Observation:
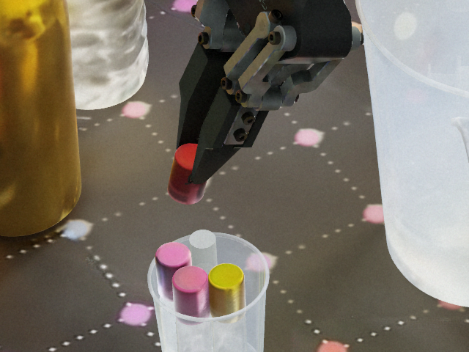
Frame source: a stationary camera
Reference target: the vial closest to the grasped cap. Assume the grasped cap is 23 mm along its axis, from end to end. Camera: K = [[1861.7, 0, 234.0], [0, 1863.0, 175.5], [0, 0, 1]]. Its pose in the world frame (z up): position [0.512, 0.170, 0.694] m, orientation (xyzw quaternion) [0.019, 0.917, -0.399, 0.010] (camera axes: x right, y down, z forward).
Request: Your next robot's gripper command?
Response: Swing the grasped cap's top 11 deg left and 5 deg farther from the camera, pivoting on its lower end. Shift the grasped cap 6.3 mm right and 1.9 mm farther from the camera. Then slide it straight on.
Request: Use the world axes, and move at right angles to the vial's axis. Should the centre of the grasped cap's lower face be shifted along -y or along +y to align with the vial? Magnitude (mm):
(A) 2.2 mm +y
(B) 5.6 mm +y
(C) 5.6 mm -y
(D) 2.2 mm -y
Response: D
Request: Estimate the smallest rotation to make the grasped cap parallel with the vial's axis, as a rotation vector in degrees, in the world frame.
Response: [4, 11, 0]
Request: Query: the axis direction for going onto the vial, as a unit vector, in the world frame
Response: [0.00, 0.00, -1.00]
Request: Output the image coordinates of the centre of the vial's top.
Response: (202, 239)
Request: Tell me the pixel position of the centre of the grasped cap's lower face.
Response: (185, 190)
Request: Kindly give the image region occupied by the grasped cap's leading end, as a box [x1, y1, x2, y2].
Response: [167, 177, 203, 204]
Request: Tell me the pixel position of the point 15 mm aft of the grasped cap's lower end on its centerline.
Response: (190, 168)
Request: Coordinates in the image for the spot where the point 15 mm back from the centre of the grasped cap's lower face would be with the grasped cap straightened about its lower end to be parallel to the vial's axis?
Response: (183, 166)
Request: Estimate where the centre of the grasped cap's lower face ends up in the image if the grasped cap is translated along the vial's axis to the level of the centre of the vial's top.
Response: (189, 242)
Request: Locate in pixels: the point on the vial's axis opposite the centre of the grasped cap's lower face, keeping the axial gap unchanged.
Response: (199, 186)
